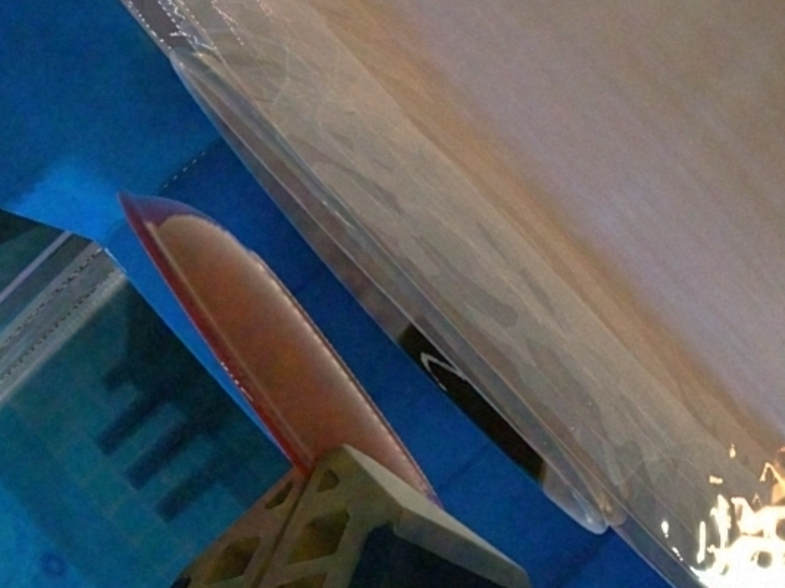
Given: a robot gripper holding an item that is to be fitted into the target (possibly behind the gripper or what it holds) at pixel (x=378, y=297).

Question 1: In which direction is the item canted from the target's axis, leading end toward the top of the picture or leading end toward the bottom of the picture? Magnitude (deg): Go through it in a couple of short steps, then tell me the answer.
Leading end at (342, 384)
10 mm back along its center line: (312, 406)
If it were straight, that would be at (315, 409)
The difference has a component of 3.8 px toward the top of the picture
At about 3.73 px/mm, that's 3.8 / 3.73 = 1.0 mm
Its tail end leans asin(1.0 / 10) = 6° that way, so its leading end points toward the bottom of the picture
Answer: 6° down
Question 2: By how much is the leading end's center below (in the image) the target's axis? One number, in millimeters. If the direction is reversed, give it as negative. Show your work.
Leading end at (342, 384), target at (378, 297)
Gap along the axis ≈ 21.4 mm
Pushed straight in, it lands at (401, 331)
Its miss has a component of 40.6 px toward the bottom of the picture
Scale that way ≈ 3.91 px/mm
Offset = 40.6 / 3.91 = 10.4 mm
Answer: 10.4
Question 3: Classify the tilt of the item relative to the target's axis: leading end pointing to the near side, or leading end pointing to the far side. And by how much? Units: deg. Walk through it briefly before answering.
If it were straight, the item would be seen about 93° from end-on
It's seen about 86° from end-on
Its tail end leans 93 - 86 = 7° to the near side, so its leading end points to the far side
Answer: 7° to the far side
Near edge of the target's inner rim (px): (392, 267)
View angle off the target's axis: 86°
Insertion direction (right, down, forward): [0.74, -0.67, 0.08]
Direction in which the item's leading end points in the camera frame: [0.80, -0.58, 0.18]
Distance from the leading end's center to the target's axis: 23.3 mm
